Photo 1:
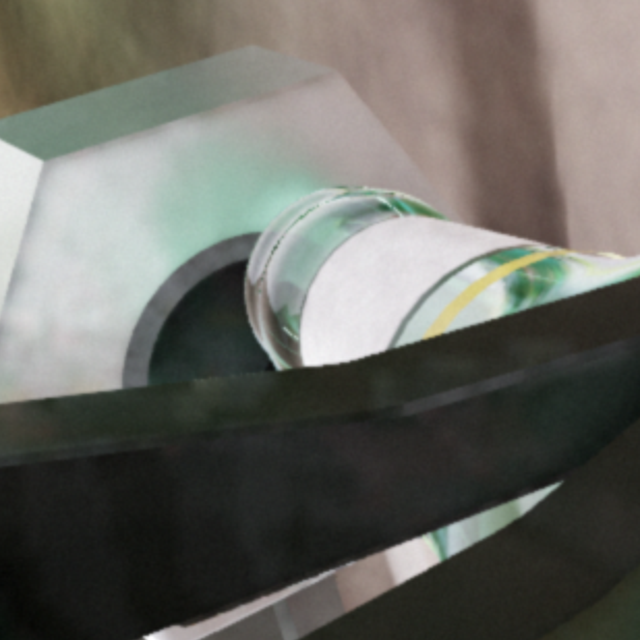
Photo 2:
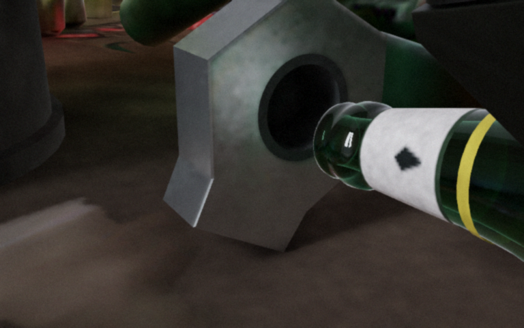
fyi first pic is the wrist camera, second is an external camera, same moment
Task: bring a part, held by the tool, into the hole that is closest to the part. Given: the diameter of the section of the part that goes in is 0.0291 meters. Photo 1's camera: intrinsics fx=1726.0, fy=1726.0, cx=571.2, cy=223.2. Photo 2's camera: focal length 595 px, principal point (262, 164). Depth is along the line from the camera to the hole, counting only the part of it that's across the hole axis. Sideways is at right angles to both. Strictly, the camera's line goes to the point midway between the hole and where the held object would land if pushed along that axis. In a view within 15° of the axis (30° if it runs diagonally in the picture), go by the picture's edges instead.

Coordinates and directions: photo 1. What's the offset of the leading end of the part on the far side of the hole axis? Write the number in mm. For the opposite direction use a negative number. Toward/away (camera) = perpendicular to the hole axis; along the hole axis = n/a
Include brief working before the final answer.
Photo 1: leading end at (334, 279), hole at (253, 366)
Photo 2: leading end at (339, 139), hole at (304, 108)
Let g be the gap along the axis, d the offset away from photo 1's camera, and s the offset downward in photo 1
s ≈ -15.5 mm
In photo 1 it looks 2.9 mm out along the axis: 0.54 g + 0.84 d + 0.05 s = 2.9
In photo 2 it looks 15.4 mm out along the axis: 0.64 g - 0.24 d - 0.73 s = 15.4
Solving: g = 6.5 mm, d = 0.2 mm
Answer: 0.2
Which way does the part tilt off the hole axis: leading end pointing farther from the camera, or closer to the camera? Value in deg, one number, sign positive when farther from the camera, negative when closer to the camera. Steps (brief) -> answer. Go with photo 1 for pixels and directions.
Leading end at (334, 279)
20 mm back along its center line: (392, 316)
If it were straight, that would be at (414, 318)
The difference has a component of 18.6 px closer to the camera
At about 6.44 px/mm, that's 18.6 / 6.44 = 2.9 mm
Its tail end leans asin(2.9 / 20) = 8° that way, so its leading end points farther from the camera
Answer: 8
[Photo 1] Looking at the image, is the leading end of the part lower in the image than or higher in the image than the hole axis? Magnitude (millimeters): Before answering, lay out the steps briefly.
Leading end at (334, 279), hole at (253, 366)
Gap along the axis ≈ 6.5 mm
Pushed straight in, it lands at (310, 267)
Its miss has a component of 114.1 px up in the image
Scale that way ≈ 7.35 px/mm
Offset = 114.1 / 7.35 = 15.5 mm
Answer: 15.5 mm higher
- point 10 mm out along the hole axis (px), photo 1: (288, 387)
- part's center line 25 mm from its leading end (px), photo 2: (393, 151)
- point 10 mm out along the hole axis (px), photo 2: (322, 116)
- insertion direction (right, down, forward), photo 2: [-0.54, -0.33, 0.78]
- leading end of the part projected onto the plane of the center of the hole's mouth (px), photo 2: (327, 134)
